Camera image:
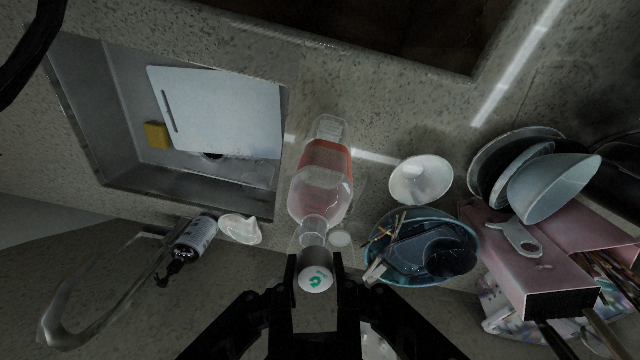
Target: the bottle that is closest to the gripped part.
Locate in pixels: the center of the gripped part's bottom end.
(314, 259)
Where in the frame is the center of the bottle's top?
(312, 241)
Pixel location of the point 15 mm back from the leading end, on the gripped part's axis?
(314, 272)
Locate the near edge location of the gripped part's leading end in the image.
(316, 244)
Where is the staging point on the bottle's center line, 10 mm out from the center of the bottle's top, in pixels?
(310, 249)
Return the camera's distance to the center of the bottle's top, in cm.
21.9 cm
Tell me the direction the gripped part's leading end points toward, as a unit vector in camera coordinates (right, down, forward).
[-0.03, -0.34, 0.94]
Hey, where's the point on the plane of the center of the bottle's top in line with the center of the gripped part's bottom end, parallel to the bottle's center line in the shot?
(317, 241)
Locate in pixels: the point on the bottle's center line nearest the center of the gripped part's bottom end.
(309, 259)
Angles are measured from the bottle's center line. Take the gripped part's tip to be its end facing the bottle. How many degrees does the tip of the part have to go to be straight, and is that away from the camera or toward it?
14°, toward the camera
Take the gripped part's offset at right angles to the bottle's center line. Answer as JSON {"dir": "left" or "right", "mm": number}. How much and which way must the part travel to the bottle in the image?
{"dir": "left", "mm": 5.1}
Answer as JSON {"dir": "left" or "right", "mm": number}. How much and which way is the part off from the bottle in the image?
{"dir": "right", "mm": 5.1}
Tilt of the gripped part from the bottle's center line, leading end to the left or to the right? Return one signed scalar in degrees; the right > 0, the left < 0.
-6
